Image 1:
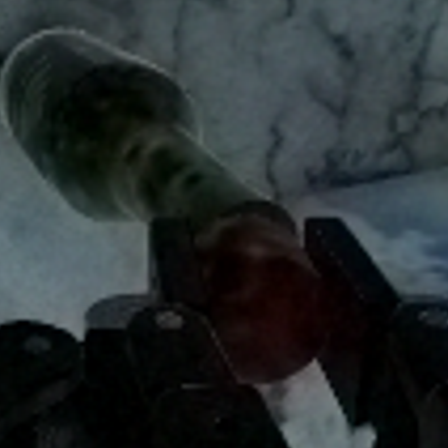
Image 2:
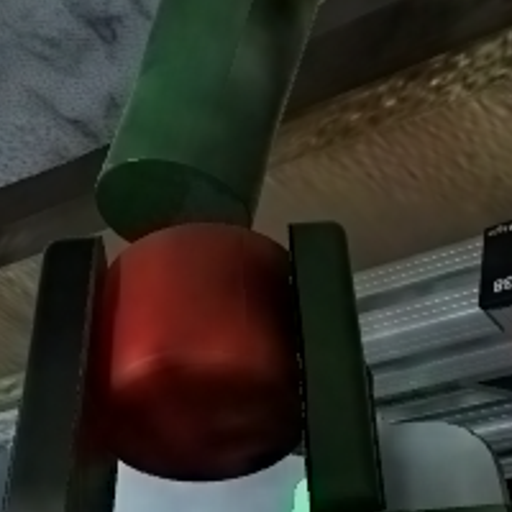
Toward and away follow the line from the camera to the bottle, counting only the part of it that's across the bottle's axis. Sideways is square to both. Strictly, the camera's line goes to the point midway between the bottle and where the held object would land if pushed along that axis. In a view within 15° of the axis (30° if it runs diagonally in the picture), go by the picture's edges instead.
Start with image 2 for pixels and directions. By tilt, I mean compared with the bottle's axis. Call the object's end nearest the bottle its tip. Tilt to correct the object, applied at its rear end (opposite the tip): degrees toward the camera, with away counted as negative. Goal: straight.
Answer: -7.5°

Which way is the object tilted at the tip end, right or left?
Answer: Left

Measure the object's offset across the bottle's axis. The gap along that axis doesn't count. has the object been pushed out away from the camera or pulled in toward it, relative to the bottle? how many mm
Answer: pulled in toward the camera, 2 mm

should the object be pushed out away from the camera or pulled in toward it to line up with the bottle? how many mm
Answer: pushed out away from the camera, 2 mm

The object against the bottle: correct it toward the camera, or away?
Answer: away

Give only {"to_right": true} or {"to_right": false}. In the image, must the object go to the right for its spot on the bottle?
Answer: {"to_right": false}

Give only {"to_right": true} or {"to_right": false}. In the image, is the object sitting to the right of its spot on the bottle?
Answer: {"to_right": true}
